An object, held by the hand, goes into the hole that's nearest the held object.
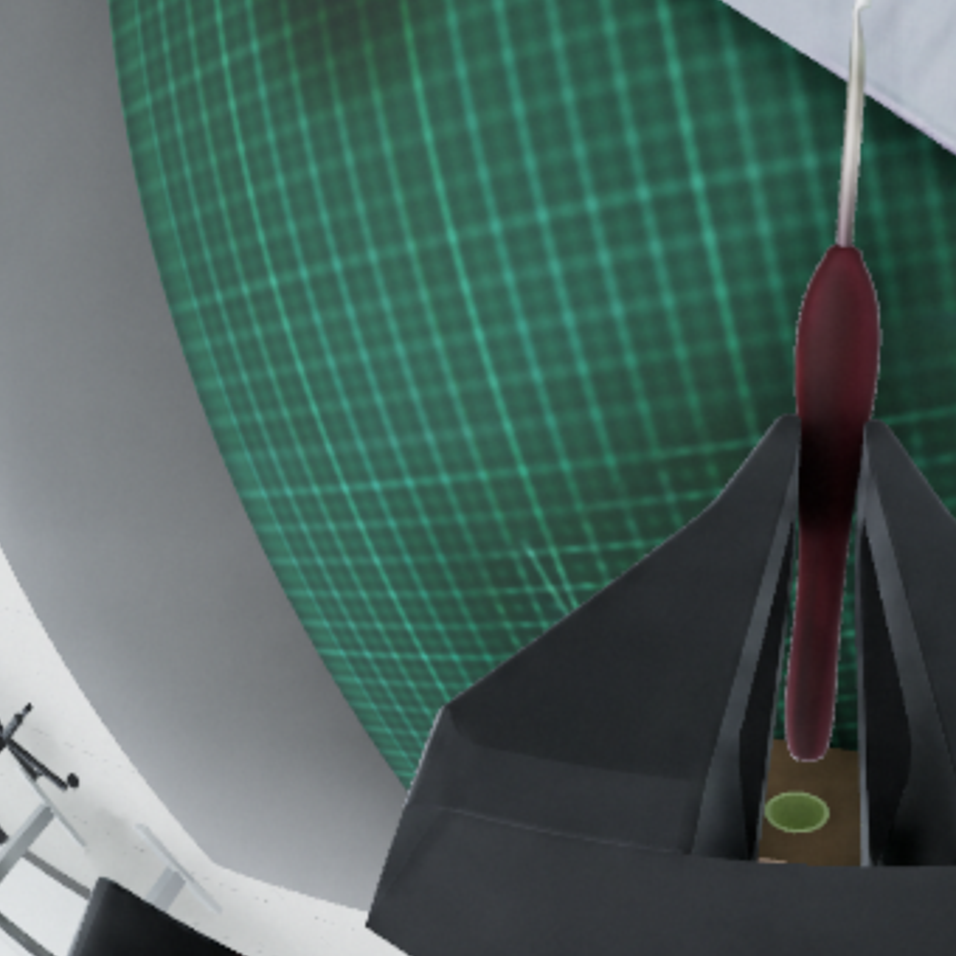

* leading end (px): (806, 755)
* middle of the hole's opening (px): (796, 811)
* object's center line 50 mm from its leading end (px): (822, 554)
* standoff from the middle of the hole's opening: 29.3 mm
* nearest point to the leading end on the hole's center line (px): (800, 730)
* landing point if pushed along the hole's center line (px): (802, 836)

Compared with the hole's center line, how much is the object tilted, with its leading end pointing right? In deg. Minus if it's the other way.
-1

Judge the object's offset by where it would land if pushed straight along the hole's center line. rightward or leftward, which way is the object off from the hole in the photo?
rightward

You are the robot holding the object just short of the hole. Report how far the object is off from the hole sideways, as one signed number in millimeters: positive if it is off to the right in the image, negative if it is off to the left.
+1.5 mm

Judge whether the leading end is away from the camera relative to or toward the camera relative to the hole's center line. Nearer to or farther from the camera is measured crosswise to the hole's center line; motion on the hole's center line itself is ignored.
toward

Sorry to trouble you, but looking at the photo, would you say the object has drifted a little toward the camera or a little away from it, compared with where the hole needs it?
toward
